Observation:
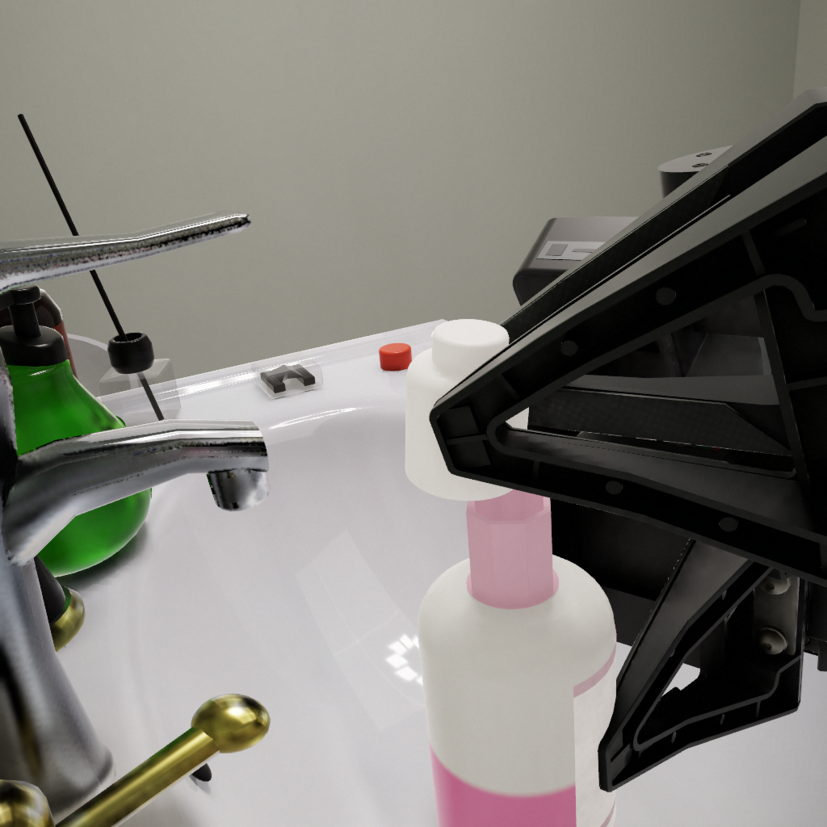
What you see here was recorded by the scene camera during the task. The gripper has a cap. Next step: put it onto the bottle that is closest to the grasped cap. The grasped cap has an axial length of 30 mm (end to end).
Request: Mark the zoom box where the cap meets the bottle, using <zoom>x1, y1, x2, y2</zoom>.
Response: <zoom>210, 300, 570, 660</zoom>
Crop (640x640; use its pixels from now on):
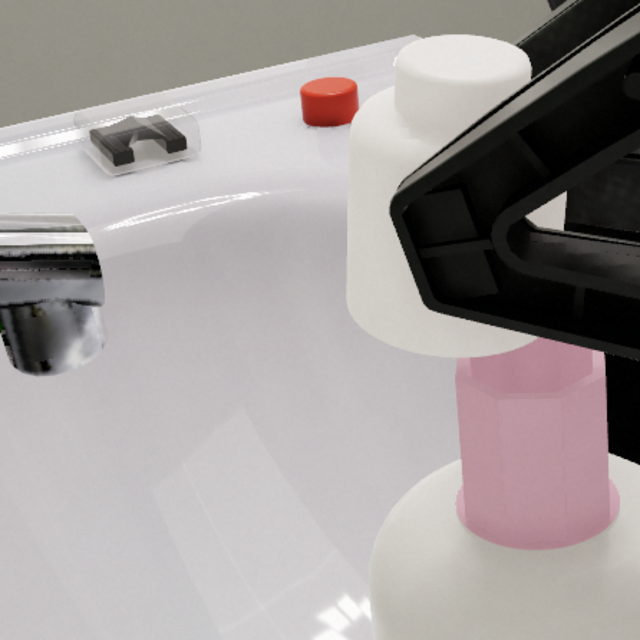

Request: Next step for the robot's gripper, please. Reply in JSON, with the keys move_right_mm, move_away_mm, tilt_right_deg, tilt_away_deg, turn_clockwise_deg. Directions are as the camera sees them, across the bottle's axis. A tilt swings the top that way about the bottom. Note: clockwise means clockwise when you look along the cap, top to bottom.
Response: {"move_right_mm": 8.7, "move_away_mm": 4.2, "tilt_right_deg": -6, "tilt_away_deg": 4, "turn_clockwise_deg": 0}
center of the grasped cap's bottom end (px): (451, 300)
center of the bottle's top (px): (531, 361)
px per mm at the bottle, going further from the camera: 4.2
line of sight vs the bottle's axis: 60.8 deg
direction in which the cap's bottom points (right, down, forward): [-0.02, 0.89, 0.46]
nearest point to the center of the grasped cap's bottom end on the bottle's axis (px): (527, 279)
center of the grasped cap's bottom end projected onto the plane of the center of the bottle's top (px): (457, 383)
